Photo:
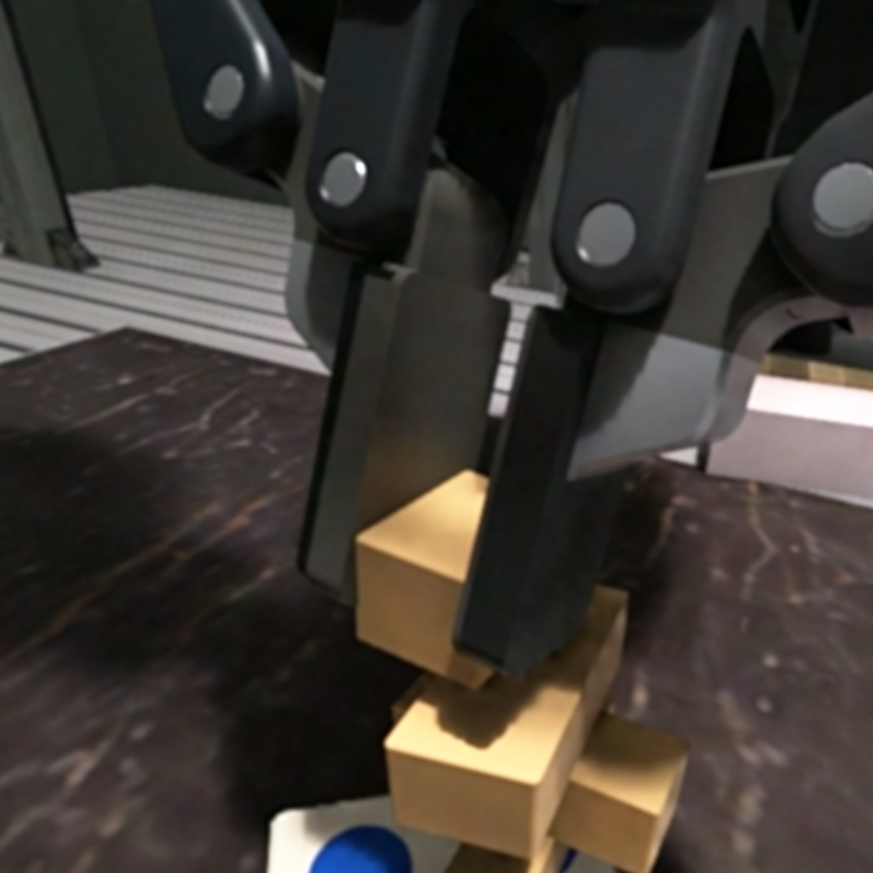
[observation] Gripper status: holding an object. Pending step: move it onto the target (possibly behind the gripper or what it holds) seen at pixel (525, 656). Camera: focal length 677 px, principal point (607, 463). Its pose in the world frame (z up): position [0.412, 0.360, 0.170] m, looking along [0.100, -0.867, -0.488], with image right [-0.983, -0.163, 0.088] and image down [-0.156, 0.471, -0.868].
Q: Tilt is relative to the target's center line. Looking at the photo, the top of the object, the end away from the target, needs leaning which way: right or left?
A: left

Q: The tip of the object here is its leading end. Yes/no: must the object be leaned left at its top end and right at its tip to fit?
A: yes
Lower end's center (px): (466, 617)

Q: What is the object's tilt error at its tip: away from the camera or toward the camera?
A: The tip is off by 2° toward the camera.

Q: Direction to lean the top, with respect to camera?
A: Toward the camera.

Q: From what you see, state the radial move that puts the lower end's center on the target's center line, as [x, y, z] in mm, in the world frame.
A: [-7.7, -0.8, 0.0]
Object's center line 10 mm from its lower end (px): (469, 552)

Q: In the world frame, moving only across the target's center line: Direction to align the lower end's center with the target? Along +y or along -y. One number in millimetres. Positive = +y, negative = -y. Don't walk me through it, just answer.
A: -0.8

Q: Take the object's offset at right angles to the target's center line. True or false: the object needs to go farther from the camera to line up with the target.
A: False

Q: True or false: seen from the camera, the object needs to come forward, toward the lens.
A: True

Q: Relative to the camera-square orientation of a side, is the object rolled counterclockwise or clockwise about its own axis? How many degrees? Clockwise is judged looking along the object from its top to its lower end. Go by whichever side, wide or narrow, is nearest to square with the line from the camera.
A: Clockwise, 31°
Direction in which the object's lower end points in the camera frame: [-0.14, 0.88, 0.45]

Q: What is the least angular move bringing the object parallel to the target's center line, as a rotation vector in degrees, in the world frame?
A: [-3, 2, 0]
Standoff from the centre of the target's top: 5.7 mm
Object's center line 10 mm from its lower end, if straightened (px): (464, 554)

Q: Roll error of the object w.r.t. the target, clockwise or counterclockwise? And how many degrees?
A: Clockwise, 4°

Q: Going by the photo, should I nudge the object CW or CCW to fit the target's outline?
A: Nudge it 4° CCW.
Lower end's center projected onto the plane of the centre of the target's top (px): (466, 649)

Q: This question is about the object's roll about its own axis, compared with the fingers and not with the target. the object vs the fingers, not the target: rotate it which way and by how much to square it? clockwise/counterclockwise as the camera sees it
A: clockwise, 3°

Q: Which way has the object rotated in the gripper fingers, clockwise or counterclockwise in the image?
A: Counterclockwise

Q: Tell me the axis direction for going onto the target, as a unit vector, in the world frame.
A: [0.00, 0.00, -1.00]
